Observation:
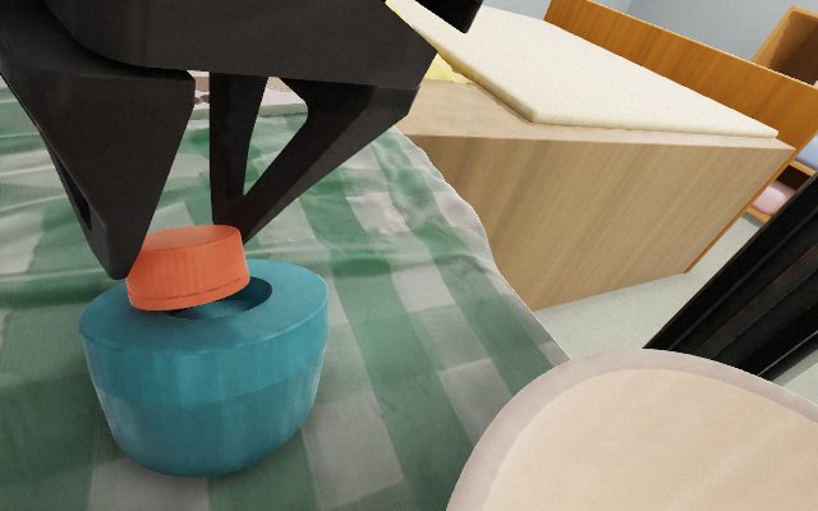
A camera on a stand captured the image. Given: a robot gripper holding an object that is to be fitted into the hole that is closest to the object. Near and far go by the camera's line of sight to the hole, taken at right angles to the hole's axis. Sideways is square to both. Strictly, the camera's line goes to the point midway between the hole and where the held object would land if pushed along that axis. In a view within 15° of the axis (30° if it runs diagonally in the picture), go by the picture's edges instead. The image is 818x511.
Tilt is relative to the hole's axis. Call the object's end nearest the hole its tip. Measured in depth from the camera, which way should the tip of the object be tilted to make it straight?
Away from the camera
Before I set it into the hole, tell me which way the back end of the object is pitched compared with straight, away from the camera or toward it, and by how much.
Away from the camera by 4°
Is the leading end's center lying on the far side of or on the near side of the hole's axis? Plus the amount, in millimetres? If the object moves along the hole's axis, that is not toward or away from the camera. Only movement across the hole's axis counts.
near side, 0.7 mm
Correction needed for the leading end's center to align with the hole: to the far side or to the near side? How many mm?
far side, 0.7 mm
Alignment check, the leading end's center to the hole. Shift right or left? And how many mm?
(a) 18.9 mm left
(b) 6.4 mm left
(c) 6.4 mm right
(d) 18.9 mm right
c
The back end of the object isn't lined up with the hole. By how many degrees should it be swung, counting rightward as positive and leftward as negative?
+4°
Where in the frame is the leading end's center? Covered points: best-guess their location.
(193, 287)
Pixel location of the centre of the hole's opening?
(216, 294)
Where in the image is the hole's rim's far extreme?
(213, 276)
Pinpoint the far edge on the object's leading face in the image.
(192, 273)
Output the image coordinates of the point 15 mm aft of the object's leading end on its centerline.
(183, 240)
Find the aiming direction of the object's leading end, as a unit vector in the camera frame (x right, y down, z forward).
[0.05, 0.96, 0.29]
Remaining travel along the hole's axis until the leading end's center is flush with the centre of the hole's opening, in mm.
3.5 mm
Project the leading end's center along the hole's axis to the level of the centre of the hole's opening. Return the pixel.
(194, 298)
